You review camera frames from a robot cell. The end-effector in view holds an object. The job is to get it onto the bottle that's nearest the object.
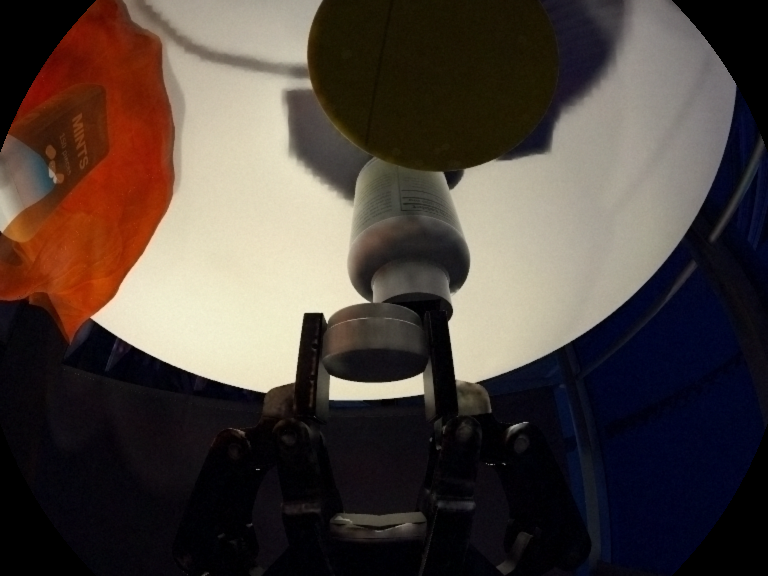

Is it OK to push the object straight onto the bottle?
Not yet. Tilt the object's tail end 2.9° nearer to the camera, pivoting on its leading end. Move the object 15.2 mm to the right. Then guide it straight on.
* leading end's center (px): (374, 327)
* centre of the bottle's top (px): (413, 316)
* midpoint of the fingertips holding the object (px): (374, 321)
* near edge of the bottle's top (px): (415, 292)
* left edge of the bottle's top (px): (372, 317)
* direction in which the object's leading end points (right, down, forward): [-0.03, -0.82, 0.57]
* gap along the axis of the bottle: 4.8 mm
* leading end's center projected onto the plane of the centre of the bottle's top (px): (374, 316)
